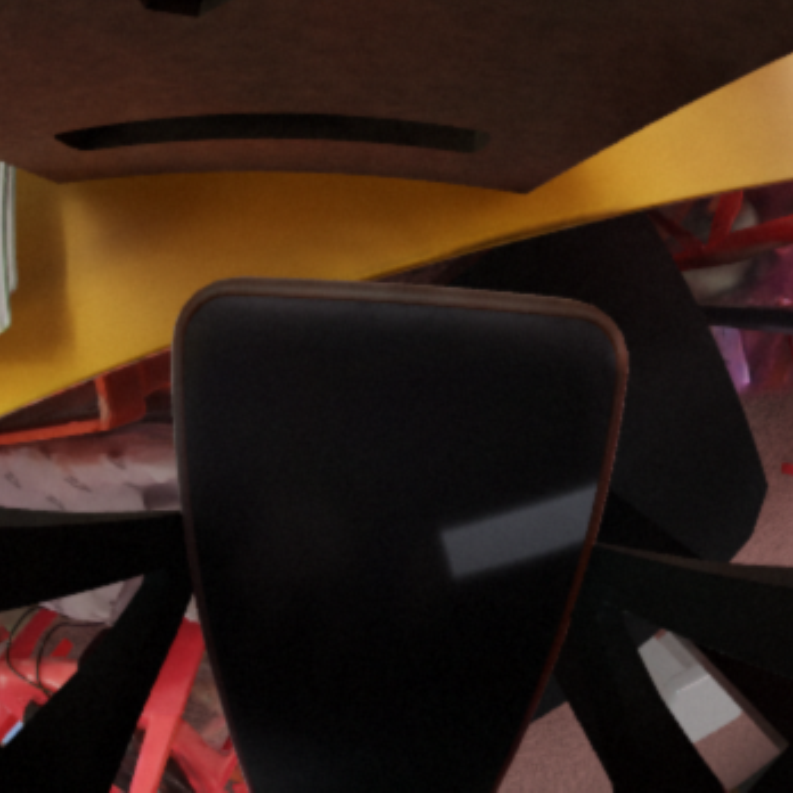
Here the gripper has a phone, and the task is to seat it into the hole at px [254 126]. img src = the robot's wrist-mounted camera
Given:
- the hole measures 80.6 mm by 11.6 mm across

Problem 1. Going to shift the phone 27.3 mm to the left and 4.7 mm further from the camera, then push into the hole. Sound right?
No. Twist the phone 5.9° clockwise, as seen from its rear end. Then make that move, and slide it straight in.
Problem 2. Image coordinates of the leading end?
(409, 283)
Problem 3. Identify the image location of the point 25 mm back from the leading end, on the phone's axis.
(398, 438)
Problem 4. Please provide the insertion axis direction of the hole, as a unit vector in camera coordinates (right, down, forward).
[0.06, -0.99, -0.11]
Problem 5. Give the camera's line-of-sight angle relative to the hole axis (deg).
67.6
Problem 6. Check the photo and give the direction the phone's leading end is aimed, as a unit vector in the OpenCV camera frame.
[0.07, -0.99, -0.12]
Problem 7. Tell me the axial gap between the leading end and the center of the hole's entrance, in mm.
26.1
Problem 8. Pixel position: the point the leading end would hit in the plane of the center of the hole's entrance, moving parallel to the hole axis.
(418, 128)
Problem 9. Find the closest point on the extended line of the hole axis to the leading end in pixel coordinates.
(238, 276)
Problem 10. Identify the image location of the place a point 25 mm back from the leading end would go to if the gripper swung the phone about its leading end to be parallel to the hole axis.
(398, 438)
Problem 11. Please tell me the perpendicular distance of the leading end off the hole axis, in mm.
27.7
